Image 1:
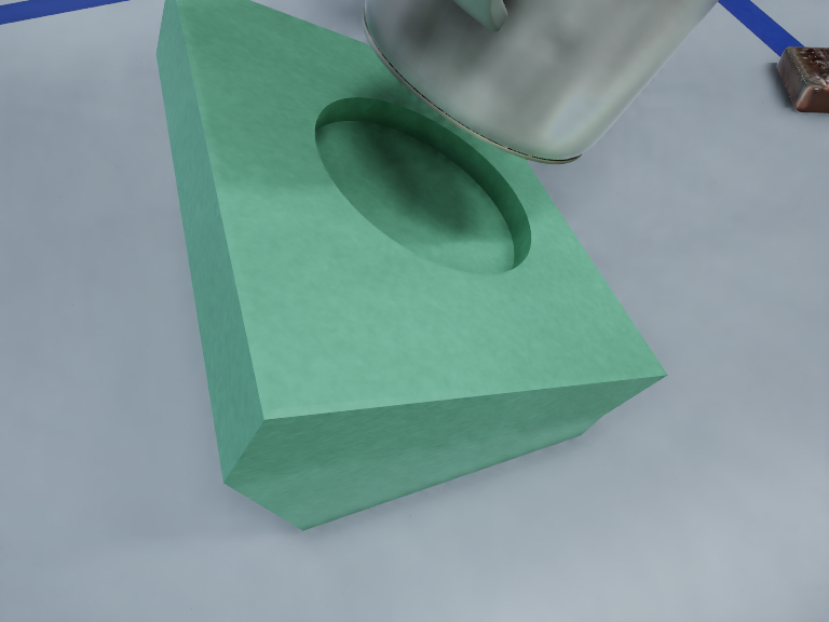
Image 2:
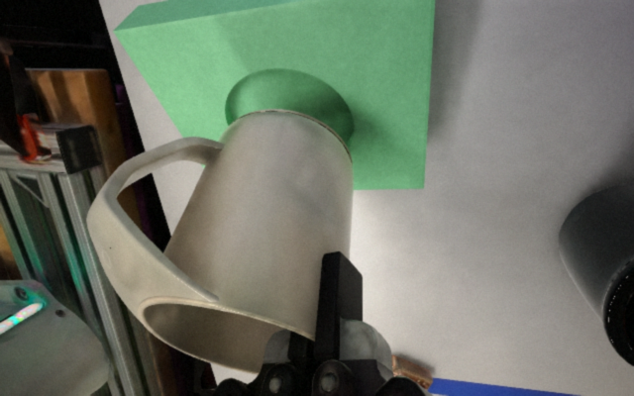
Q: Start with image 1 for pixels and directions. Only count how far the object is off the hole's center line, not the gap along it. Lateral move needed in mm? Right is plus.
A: 4.6 mm

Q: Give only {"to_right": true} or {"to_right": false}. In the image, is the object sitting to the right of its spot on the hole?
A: {"to_right": false}

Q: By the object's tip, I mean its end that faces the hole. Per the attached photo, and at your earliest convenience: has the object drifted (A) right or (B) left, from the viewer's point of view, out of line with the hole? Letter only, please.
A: B

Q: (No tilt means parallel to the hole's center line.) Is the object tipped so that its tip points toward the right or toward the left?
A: Its tip points toward the right.

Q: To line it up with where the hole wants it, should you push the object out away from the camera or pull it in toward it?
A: Pull in
